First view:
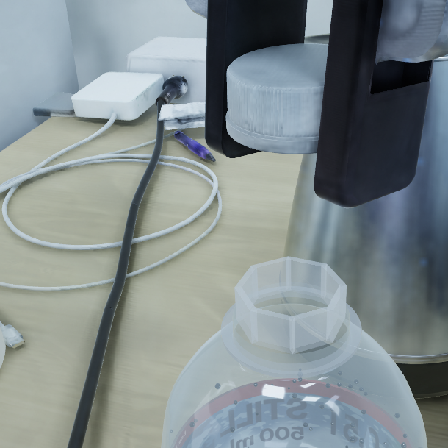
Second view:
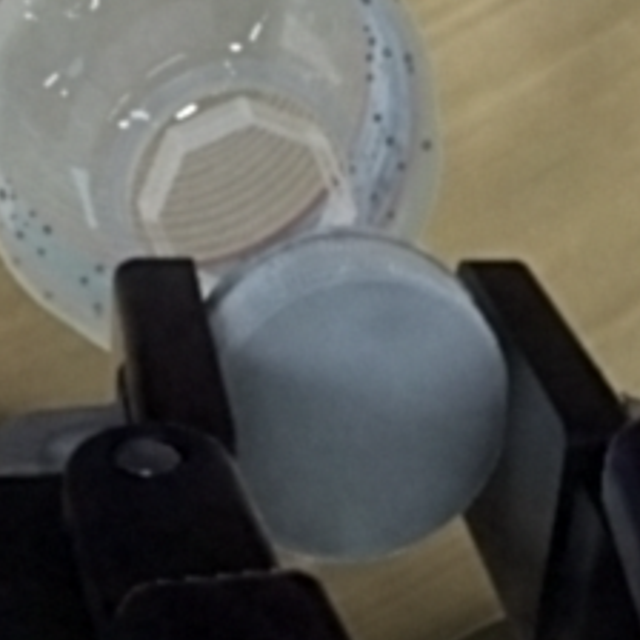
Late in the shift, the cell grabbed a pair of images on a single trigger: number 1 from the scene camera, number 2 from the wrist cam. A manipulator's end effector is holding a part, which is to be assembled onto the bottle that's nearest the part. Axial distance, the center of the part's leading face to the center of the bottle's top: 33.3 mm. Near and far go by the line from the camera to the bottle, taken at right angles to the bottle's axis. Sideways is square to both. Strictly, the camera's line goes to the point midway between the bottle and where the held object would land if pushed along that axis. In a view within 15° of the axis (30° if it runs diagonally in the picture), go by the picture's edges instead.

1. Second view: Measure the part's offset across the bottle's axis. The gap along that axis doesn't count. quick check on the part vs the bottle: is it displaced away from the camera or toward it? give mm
away from the camera, 8 mm

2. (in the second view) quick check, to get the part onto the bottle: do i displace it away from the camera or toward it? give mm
toward the camera, 8 mm

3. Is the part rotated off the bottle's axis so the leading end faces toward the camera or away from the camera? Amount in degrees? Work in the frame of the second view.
0°

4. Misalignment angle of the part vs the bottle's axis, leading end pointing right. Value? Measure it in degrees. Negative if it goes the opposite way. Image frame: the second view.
0
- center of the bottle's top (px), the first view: x=290, y=286
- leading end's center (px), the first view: x=300, y=124
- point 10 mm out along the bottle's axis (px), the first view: x=289, y=245
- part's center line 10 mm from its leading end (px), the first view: x=299, y=74
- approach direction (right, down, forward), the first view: [0.06, 0.86, 0.51]
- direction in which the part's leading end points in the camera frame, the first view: [0.07, 0.86, 0.51]
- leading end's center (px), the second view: x=333, y=376
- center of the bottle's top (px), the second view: x=251, y=217
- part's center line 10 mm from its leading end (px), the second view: x=354, y=413
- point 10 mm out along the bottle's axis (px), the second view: x=264, y=240
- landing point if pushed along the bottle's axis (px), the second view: x=280, y=276
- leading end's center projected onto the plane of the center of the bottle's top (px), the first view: x=300, y=267
